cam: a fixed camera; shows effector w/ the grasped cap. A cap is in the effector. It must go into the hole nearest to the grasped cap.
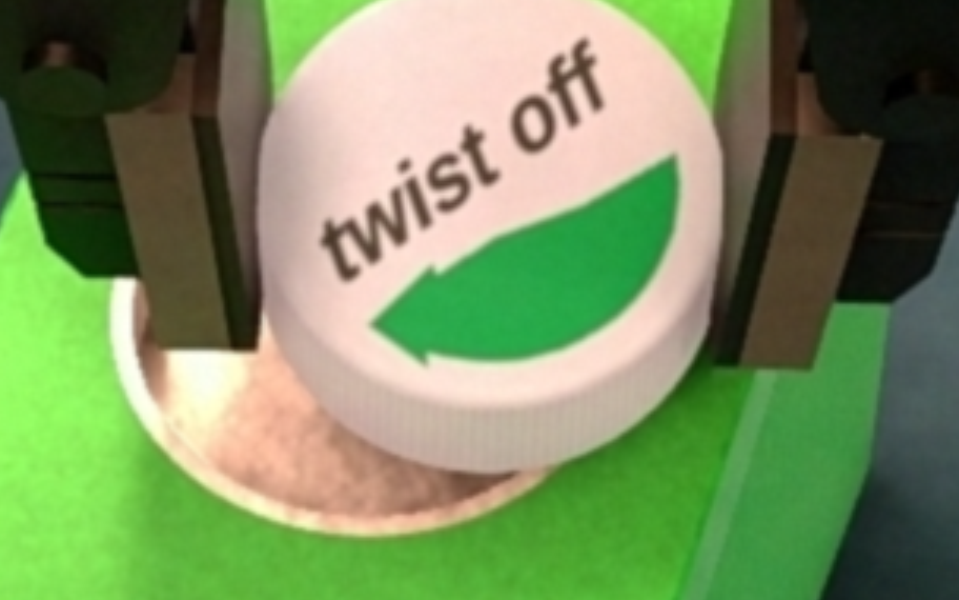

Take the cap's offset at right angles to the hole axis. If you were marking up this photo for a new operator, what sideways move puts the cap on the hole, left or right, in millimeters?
Left, 8.3 mm
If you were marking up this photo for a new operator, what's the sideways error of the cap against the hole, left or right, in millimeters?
Right, 8.3 mm
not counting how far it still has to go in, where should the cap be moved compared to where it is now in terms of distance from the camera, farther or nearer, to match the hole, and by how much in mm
nearer, 1.7 mm
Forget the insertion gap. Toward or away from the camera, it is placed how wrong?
Too far away from the camera
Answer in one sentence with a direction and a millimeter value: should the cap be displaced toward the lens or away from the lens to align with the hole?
It should be displaced 1.7 mm toward the lens.
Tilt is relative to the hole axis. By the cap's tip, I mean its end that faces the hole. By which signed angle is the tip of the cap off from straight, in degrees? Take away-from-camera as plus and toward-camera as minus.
+12°
